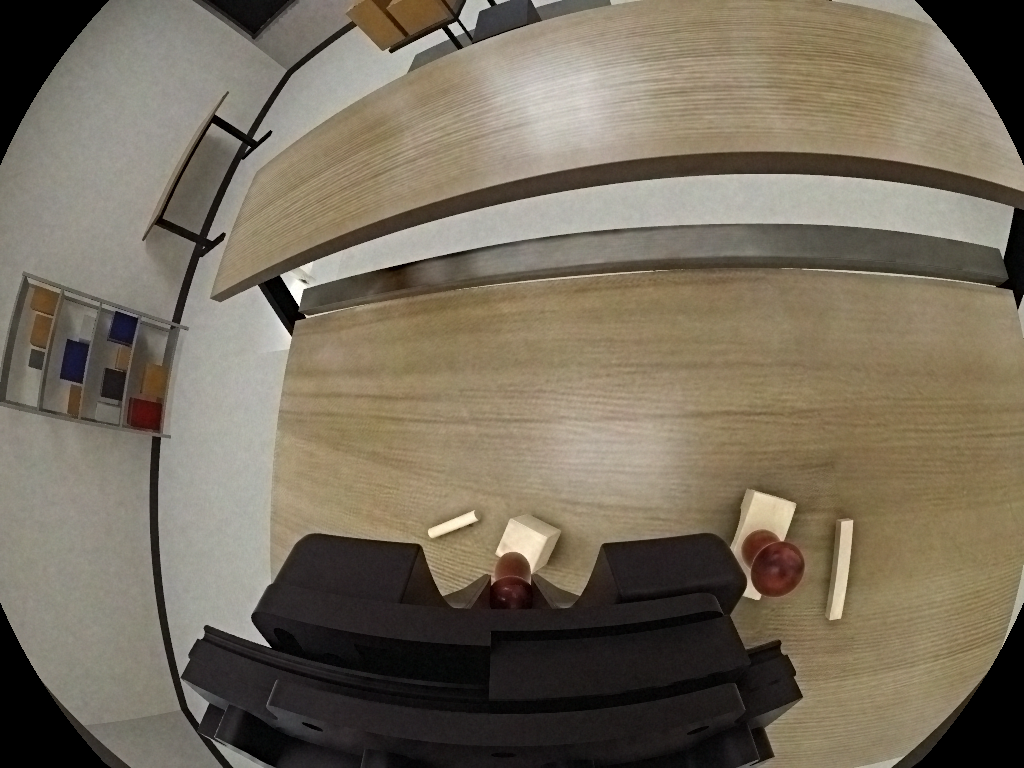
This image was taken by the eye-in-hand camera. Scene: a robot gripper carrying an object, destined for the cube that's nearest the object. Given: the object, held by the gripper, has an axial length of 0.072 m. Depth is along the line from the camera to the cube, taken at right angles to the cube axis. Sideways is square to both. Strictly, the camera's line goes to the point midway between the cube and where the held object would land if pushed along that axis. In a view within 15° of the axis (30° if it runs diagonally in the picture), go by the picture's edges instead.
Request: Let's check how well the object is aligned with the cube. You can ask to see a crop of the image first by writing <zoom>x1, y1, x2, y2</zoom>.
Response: <zoom>430, 440, 650, 660</zoom>
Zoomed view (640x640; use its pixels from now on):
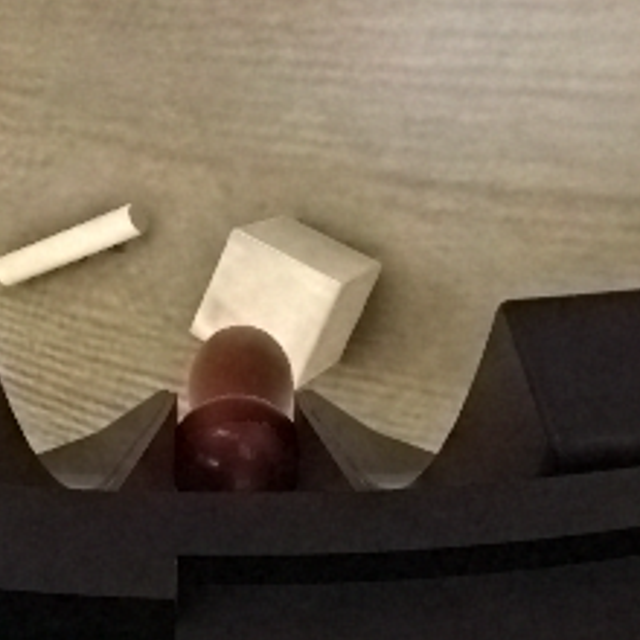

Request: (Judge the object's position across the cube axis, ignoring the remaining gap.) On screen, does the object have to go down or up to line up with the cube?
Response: Up

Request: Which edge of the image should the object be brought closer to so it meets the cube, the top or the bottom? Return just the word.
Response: top

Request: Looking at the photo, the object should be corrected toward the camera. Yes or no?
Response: No

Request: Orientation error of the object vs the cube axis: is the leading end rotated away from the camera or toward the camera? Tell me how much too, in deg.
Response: away, 23°
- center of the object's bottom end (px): [241, 367]
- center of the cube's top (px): [261, 311]
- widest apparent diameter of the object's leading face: 93 px
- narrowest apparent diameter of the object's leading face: 87 px
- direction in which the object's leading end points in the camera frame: [0.01, 0.26, 0.97]
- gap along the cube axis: 38 mm
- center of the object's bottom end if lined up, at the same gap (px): [183, 347]
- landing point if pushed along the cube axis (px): [313, 327]
